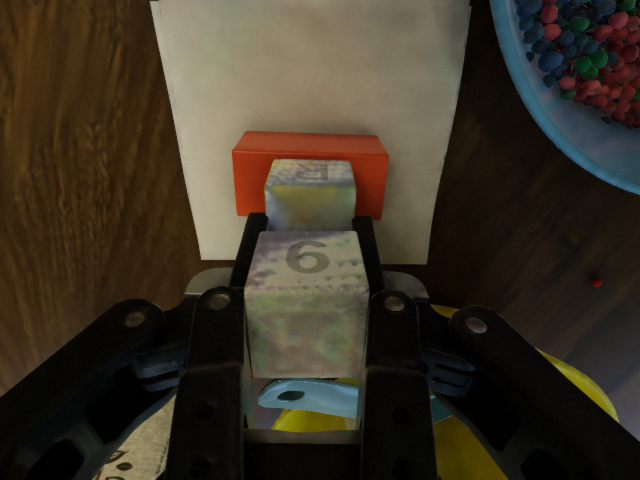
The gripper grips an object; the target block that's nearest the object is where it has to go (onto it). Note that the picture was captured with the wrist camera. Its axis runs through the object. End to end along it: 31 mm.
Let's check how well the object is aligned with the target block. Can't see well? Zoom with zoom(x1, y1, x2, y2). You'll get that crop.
zoom(220, 150, 440, 370)
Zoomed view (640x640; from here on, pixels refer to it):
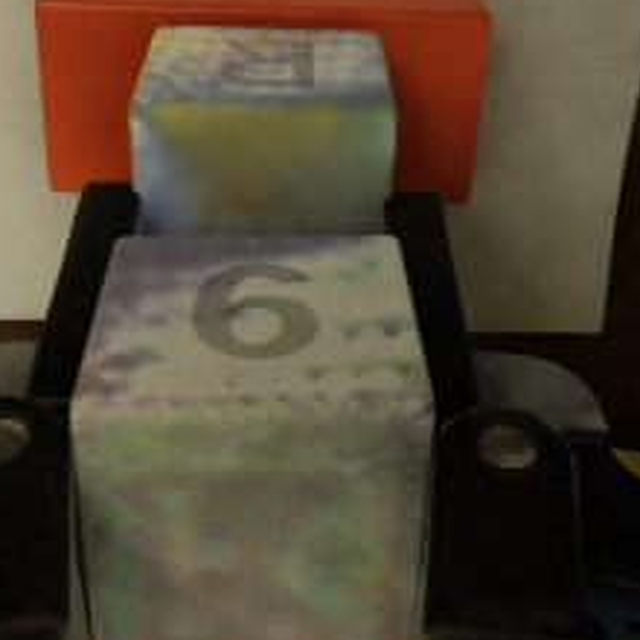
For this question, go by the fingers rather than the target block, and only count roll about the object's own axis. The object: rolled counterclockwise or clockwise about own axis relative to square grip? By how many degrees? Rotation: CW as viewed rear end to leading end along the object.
1 degree counterclockwise
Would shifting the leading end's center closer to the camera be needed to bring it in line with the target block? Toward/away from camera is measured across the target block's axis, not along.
yes
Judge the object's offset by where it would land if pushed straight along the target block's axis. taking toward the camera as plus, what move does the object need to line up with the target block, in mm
+9 mm
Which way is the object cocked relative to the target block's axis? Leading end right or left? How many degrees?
0 degrees
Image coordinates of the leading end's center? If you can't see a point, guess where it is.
[257, 351]
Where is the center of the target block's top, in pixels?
[261, 227]
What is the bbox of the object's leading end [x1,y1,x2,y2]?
[114, 230, 399, 459]
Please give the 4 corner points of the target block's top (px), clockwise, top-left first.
[126, 104], [399, 110], [381, 337], [137, 333]
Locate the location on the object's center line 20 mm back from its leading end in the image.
[254, 469]
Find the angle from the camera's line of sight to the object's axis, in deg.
33
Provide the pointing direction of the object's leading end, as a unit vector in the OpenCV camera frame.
[-0.01, -0.48, 0.88]
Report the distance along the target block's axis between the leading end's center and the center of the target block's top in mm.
12 mm
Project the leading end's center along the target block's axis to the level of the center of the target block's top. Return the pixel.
[259, 297]
